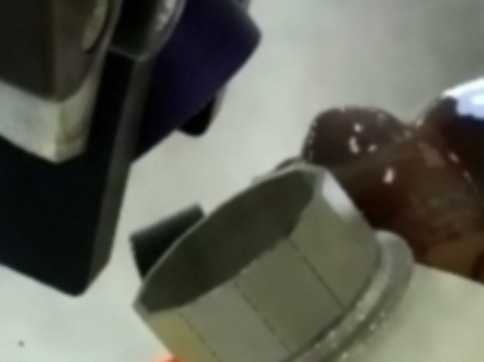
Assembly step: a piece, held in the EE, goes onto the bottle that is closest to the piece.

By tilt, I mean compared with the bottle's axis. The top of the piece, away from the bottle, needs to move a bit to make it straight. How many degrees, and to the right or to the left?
2° to the left

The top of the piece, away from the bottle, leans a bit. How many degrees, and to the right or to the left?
2° to the right

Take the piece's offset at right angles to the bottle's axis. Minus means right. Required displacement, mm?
1.7 mm
